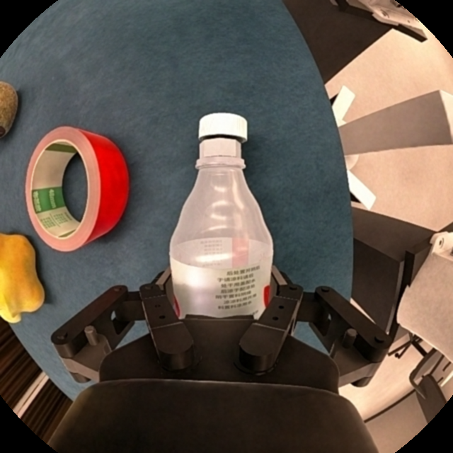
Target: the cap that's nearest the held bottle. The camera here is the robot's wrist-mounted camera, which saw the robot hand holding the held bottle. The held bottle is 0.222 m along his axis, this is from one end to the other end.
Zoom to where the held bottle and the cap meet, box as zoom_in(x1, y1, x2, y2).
zoom_in(130, 100, 320, 290)
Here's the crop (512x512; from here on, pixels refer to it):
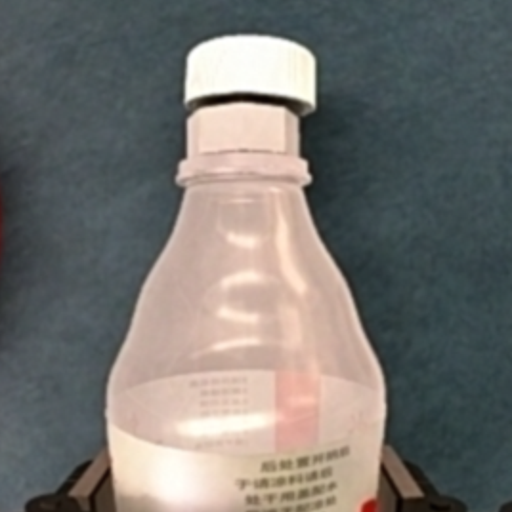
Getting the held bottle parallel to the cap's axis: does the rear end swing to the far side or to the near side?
far side
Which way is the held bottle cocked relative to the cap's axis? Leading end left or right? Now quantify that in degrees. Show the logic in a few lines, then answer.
Leading end at (242, 117)
50 mm back along its center line: (244, 323)
If it were straight, that would be at (237, 321)
The difference has a component of 6.9 px right
At about 4.11 px/mm, that's 6.9 / 4.11 = 1.7 mm
Its rear end leans asin(1.7 / 50) = 2° that way, so its leading end points left
Answer: 2° left
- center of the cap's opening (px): (249, 106)
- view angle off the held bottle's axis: 75°
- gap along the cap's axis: 3.3 mm
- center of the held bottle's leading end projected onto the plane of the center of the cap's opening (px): (243, 104)
